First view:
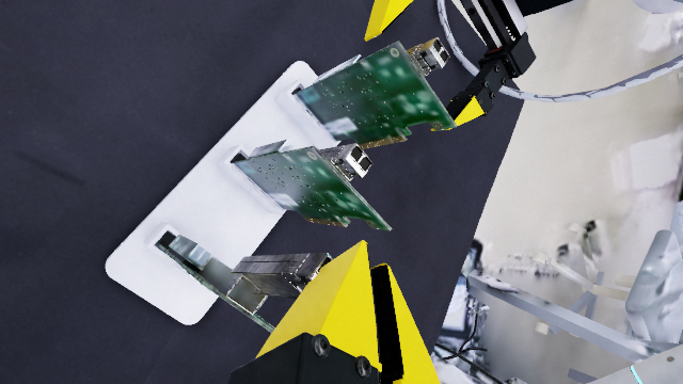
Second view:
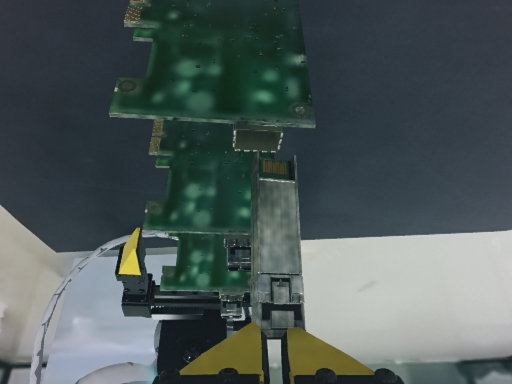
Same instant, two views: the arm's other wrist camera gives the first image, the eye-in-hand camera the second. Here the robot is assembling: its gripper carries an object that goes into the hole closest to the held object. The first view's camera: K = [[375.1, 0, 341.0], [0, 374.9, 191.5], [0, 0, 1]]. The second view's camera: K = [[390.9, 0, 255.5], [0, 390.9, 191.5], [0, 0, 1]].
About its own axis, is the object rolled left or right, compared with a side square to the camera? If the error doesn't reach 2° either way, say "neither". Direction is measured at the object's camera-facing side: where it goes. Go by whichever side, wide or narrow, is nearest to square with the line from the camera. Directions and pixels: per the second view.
right

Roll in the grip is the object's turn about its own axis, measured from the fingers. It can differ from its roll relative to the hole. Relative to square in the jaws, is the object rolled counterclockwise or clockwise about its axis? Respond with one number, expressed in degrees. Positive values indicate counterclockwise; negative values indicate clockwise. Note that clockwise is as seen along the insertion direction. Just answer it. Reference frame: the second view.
-15

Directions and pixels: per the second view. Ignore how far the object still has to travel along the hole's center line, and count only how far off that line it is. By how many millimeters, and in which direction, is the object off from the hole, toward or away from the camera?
7.0 mm away from the camera

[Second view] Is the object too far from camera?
Yes

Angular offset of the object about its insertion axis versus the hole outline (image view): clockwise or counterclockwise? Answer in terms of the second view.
clockwise

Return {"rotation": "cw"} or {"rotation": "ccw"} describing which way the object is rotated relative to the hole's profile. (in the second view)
{"rotation": "cw"}

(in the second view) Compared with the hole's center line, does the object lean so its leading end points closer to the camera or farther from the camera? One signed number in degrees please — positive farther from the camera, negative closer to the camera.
-11

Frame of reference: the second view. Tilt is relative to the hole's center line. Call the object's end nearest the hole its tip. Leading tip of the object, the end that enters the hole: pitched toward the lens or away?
Toward the lens

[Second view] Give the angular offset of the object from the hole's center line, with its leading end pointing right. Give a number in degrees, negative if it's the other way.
+1
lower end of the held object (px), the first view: [247, 275]
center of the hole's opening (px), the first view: [247, 295]
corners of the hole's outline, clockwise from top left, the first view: [242, 275], [266, 294], [252, 314], [226, 296]
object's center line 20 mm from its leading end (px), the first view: [271, 276]
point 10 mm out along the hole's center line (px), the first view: [256, 301]
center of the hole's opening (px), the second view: [257, 140]
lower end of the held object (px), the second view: [273, 156]
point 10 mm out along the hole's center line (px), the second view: [258, 165]
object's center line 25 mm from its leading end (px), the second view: [275, 228]
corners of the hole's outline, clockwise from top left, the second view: [236, 129], [281, 131], [276, 151], [234, 149]
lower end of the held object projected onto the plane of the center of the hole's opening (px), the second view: [272, 153]
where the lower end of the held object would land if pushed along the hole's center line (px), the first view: [246, 274]

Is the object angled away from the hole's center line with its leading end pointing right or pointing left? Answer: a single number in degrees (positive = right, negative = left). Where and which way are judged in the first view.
-7

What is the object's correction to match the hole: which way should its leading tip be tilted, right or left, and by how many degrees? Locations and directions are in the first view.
Right, 7 degrees
